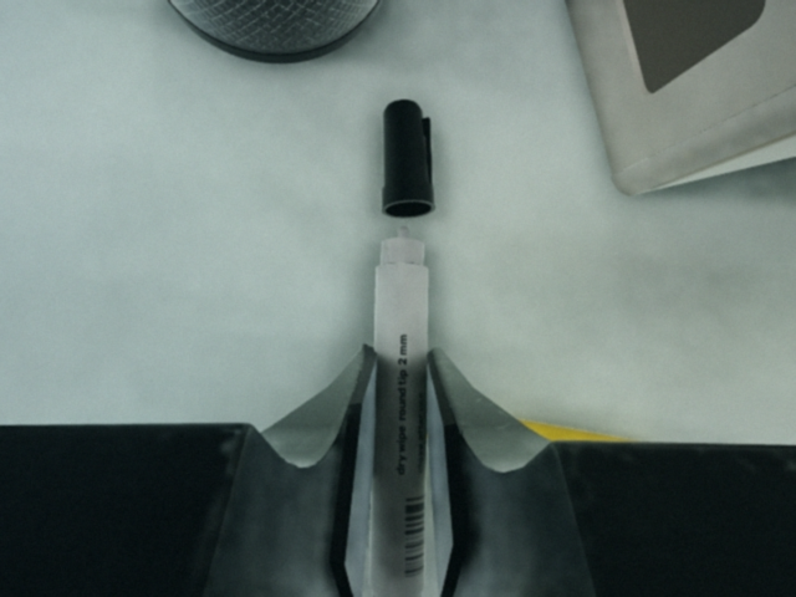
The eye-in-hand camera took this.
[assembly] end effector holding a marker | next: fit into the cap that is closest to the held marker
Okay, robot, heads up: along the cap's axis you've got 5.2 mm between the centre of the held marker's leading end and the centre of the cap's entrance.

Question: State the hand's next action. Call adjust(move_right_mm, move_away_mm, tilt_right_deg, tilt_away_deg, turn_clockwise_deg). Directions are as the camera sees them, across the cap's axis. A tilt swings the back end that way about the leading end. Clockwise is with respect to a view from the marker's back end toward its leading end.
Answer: adjust(1.8, -0.1, 4, 1, 0)
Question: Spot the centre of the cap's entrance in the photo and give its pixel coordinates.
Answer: [408, 209]
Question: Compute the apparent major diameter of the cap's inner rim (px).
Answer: 46 px
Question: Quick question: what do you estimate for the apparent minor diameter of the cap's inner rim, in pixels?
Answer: 15 px
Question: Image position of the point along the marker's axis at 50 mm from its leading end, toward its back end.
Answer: [401, 394]
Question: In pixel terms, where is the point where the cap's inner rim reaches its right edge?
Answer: [431, 208]
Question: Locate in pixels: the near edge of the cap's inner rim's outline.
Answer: [408, 201]
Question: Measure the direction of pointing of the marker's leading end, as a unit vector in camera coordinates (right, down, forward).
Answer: [0.02, -0.99, 0.16]
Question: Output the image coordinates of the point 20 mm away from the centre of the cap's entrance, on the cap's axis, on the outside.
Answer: [412, 274]
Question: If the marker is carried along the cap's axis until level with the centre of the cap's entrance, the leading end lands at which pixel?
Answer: [402, 210]
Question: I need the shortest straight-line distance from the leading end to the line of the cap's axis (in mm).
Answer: 2 mm
